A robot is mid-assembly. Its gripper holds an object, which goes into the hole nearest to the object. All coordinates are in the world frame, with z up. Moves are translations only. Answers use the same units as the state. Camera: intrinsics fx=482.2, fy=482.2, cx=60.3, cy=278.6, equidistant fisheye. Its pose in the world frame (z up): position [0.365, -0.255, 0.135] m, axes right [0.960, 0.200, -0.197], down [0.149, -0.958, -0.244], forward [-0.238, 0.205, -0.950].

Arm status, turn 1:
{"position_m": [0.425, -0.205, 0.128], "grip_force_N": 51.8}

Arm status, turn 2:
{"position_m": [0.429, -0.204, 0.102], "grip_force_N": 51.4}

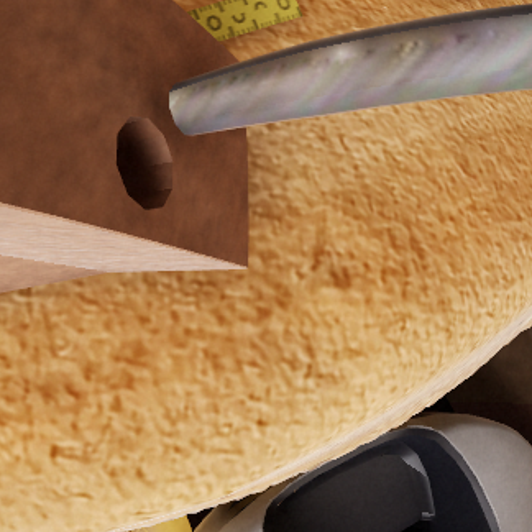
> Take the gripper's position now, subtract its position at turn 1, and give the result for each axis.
[0.004, 0.001, -0.026]
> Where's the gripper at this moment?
[0.429, -0.204, 0.102]
